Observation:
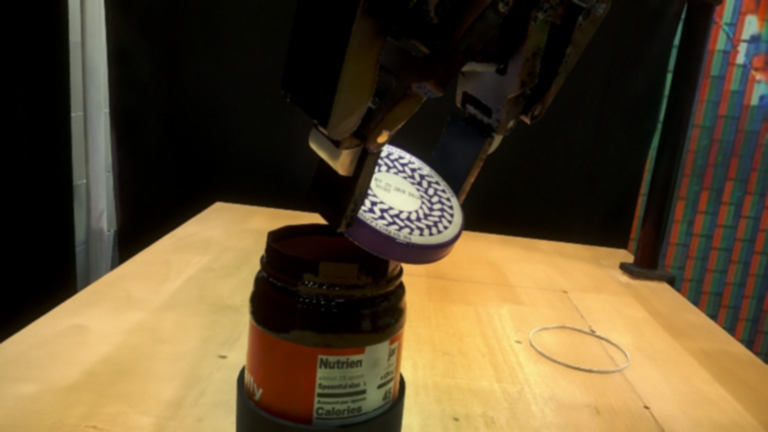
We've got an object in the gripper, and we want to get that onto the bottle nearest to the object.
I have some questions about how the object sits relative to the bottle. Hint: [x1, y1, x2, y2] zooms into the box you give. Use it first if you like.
[150, 0, 540, 390]
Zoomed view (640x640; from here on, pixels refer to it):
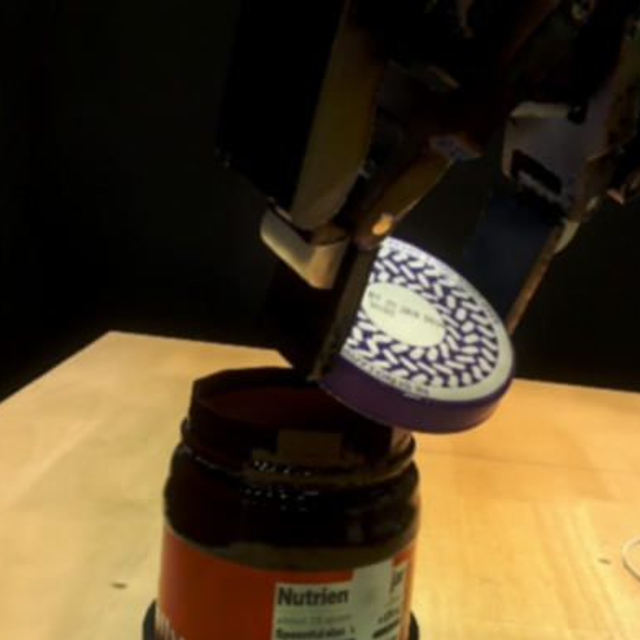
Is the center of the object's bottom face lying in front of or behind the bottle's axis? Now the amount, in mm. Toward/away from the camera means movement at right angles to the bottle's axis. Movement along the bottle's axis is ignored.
In front, 3.9 mm
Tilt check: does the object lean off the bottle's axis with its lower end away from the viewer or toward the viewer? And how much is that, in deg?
Away, 25.8 degrees
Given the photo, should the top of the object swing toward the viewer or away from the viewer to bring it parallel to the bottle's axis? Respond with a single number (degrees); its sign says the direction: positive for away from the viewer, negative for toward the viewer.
25.8
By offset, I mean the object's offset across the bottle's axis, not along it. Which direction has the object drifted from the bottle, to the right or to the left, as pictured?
It has drifted to the right.
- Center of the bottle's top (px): (302, 396)
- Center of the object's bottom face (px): (389, 337)
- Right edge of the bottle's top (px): (414, 407)
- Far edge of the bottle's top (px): (309, 367)
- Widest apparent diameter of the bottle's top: 224 px
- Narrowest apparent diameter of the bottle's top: 64 px
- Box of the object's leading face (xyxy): [269, 251, 501, 435]
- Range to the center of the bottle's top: 26.3 cm
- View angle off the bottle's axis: 73.5 degrees
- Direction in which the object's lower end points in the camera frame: [-0.43, 0.69, 0.58]
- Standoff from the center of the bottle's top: 19.5 mm
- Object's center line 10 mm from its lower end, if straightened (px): (393, 299)
